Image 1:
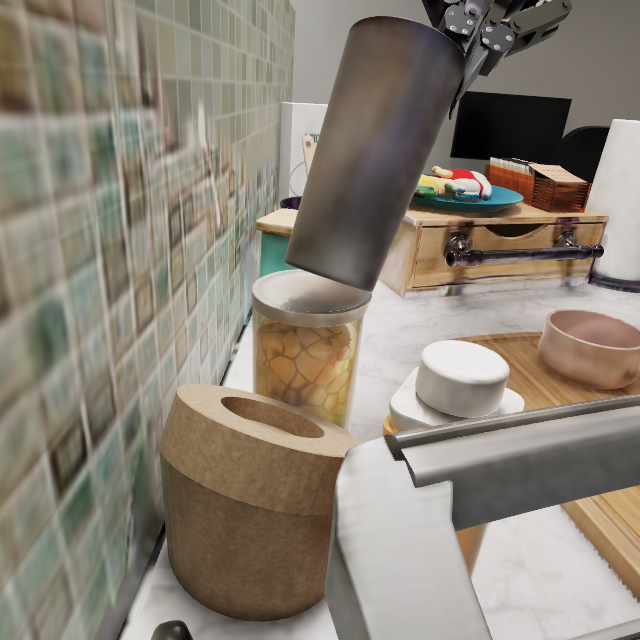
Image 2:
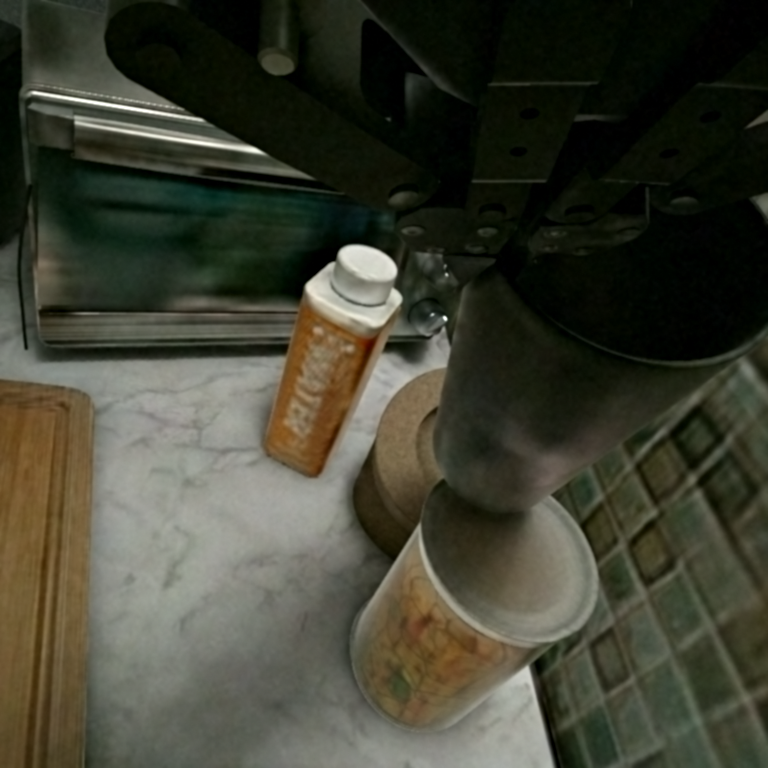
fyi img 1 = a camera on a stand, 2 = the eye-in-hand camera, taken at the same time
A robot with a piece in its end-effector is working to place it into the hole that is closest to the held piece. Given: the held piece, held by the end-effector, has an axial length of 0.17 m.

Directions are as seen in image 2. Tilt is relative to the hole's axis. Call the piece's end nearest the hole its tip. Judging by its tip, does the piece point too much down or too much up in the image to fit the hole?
down
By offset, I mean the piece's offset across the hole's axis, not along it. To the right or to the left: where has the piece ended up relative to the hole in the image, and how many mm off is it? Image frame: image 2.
To the left, 6.7 mm
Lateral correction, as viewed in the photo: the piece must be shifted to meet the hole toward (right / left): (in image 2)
Right
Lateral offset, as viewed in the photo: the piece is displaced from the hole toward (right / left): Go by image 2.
Left
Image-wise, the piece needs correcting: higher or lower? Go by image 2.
Higher
